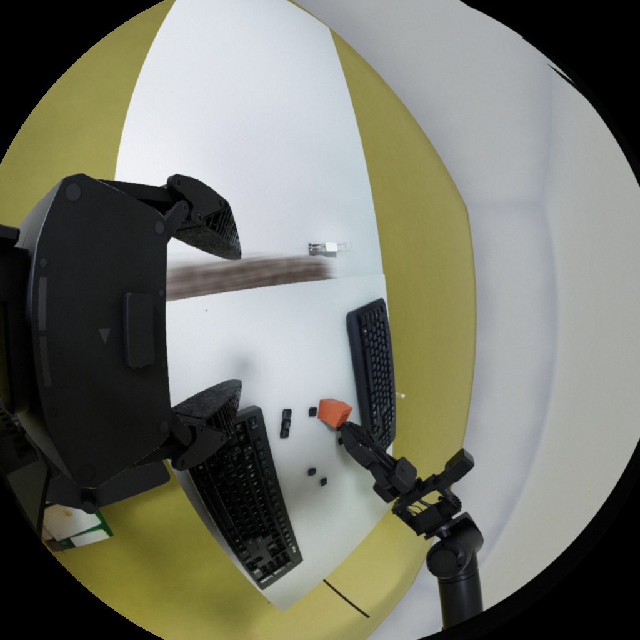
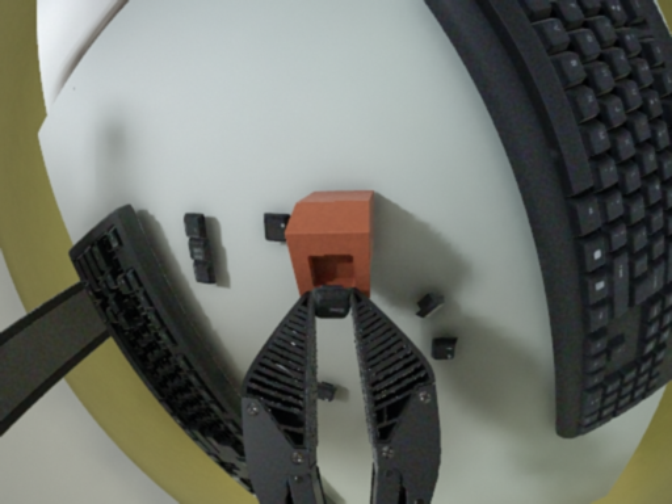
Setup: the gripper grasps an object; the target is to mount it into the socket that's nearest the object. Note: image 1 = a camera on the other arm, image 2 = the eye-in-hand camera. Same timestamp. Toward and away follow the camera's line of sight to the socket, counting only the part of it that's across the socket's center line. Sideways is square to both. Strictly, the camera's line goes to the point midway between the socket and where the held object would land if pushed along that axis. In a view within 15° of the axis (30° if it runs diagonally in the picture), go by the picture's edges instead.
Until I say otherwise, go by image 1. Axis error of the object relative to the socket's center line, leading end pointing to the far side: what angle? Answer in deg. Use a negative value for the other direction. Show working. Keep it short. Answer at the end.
If it were straight, the object would be seen about 69° from end-on
It's seen about 77° from end-on
Its back end leans 77 - 69 = 8° to the far side, so its leading end points to the near side
So: -8
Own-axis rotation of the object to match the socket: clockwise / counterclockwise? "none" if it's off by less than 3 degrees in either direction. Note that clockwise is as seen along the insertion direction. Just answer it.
Counterclockwise
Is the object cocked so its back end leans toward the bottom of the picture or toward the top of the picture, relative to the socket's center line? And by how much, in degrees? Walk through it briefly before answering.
Leading end at (342,424)
10 mm back along its center line: (347,426)
If it were straight, that would be at (346,426)
The difference has a component of 0.3 px toward the top of the picture
At about 0.52 px/mm, that's 0.3 / 0.52 = 0.6 mm
Its back end leans asin(0.6 / 10) = 3° that way, so its leading end points toward the bottom of the picture
So: Up, 3 degrees
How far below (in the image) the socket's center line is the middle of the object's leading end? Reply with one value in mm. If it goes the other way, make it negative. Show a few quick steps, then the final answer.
Leading end at (342,424), socket at (343,418)
Gap along the axis ≈ 3.1 mm
Pushed straight in, it lands at (341,423)
Its miss has a component of 5.0 px toward the bottom of the picture
Scale that way ≈ 0.52 px/mm
Offset = 5.0 / 0.52 = 9.6 mm
So: 9.6
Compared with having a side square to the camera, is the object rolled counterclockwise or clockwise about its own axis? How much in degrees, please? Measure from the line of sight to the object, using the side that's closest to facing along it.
Unclear from this view: somewhere between 13 degrees clockwise and 37 degrees counterclockwise. I'd look again from closer, or from another side.
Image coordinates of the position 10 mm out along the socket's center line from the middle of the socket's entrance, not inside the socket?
(347,421)
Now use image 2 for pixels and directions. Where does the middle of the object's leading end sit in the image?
(331,292)
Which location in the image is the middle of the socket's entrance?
(332,272)
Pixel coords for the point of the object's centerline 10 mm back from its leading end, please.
(332,308)
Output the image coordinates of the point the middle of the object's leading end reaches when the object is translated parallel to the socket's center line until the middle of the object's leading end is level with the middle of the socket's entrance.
(332,287)
